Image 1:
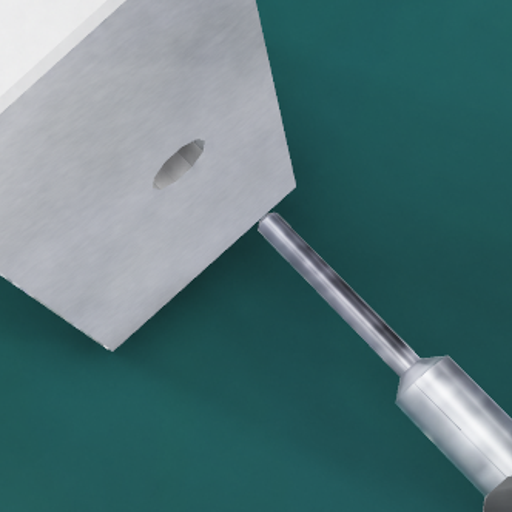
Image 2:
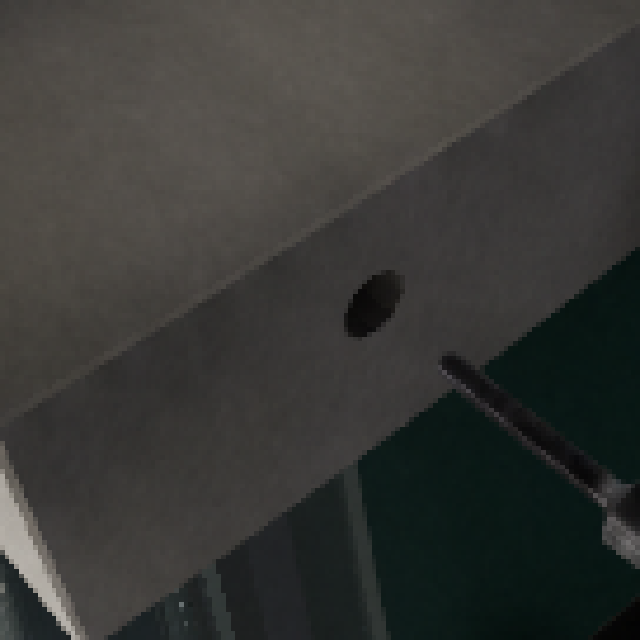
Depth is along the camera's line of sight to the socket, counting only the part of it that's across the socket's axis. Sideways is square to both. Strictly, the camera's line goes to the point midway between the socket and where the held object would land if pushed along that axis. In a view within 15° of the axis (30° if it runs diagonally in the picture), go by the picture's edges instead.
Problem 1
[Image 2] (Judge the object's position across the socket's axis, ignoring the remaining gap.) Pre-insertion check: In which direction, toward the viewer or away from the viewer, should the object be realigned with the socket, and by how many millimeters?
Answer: Away from the viewer, 2.4 mm
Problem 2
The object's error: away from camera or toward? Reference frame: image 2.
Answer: Toward the camera.
